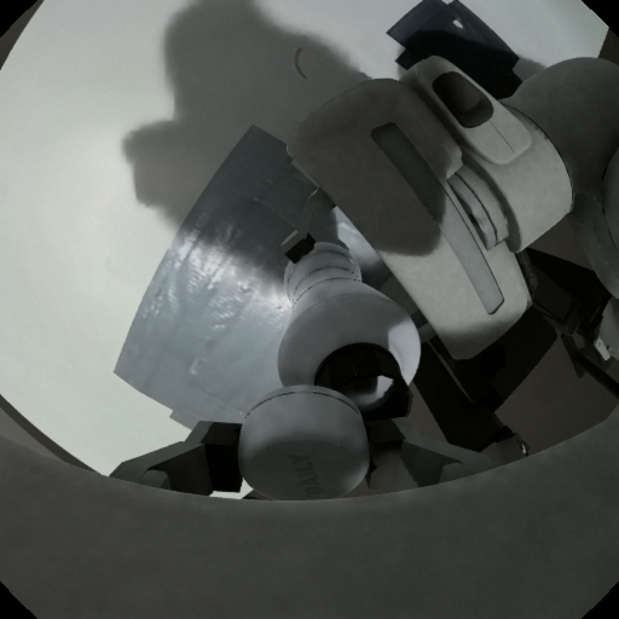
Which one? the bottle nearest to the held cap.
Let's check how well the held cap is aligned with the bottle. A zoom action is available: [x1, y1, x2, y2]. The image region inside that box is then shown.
[90, 249, 460, 619]
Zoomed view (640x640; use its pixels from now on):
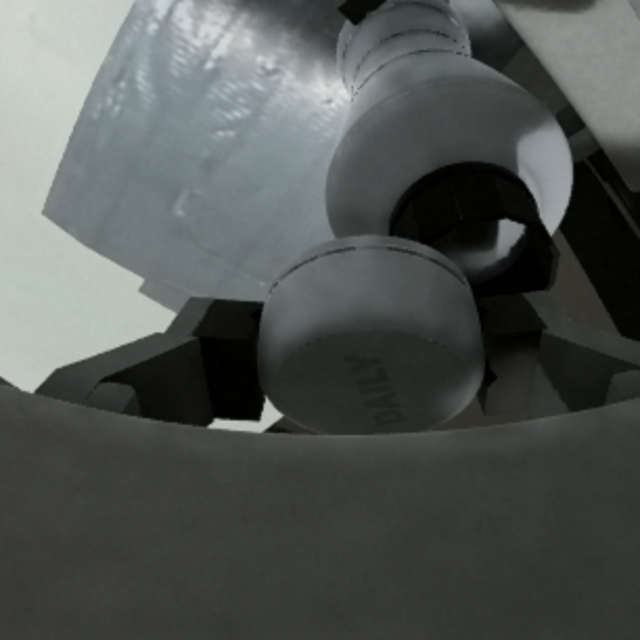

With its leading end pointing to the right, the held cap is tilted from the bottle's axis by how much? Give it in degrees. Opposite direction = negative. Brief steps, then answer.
Leading end at (369, 314)
10 mm back along its center line: (370, 353)
If it were straight, that would be at (371, 354)
The difference has a component of 0.8 px to the left
At about 5.59 px/mm, that's 0.8 / 5.59 = 0.1 mm
Its tail end leans asin(0.1 / 10) = 1° that way, so its leading end points to the right
Final answer: 1

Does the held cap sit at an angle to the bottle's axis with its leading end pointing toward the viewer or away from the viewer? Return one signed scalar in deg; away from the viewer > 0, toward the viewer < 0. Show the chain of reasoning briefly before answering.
If it were straight, the held cap would be seen about 47° from end-on
It's seen about 46° from end-on
Its tail end leans 47 - 46 = 1° toward the viewer, so its leading end points away from the viewer
Final answer: 1
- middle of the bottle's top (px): (481, 280)
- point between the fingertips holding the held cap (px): (369, 330)
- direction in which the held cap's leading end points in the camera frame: [-0.04, -0.37, 0.93]
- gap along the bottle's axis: 5.9 mm
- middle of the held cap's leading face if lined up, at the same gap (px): (487, 300)
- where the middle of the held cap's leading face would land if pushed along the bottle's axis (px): (368, 294)
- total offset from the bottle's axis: 23.1 mm
